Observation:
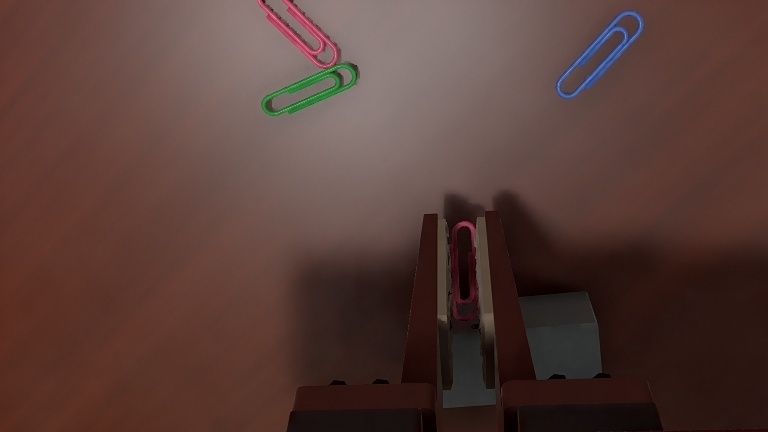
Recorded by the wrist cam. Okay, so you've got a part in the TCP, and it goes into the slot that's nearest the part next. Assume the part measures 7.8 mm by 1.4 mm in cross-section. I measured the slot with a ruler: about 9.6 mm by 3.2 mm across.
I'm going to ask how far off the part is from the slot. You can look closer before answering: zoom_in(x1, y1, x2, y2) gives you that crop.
zoom_in(410, 230, 540, 360)
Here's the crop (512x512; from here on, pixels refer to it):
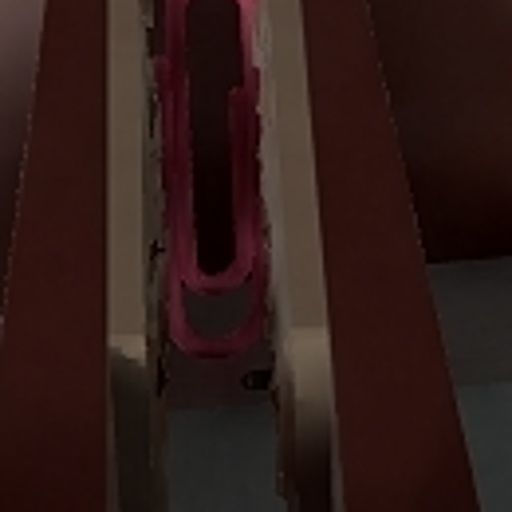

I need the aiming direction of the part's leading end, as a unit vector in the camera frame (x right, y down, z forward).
[0.07, 0.96, 0.29]

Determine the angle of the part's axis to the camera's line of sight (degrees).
66°

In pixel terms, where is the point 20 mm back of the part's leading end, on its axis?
(207, 83)

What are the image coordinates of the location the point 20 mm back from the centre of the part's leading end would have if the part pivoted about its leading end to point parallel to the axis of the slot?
(185, 82)

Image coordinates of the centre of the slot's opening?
(316, 374)

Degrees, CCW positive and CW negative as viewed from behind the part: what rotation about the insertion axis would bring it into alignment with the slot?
-19°

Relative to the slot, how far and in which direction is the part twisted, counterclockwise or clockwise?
It's twisted 19° counterclockwise.

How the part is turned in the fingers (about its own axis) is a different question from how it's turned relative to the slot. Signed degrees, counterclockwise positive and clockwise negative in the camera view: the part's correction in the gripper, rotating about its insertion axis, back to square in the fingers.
-17°

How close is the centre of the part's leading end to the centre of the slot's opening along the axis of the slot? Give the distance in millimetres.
1.1 mm

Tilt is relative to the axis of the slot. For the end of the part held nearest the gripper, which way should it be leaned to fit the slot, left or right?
left

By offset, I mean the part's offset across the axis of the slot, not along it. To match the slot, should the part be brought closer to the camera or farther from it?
Closer

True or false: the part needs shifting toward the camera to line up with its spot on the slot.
True

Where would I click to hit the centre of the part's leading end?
(220, 358)

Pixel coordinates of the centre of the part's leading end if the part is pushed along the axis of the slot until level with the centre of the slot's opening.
(222, 373)

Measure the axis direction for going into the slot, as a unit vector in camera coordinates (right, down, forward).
[0.14, 0.96, 0.25]
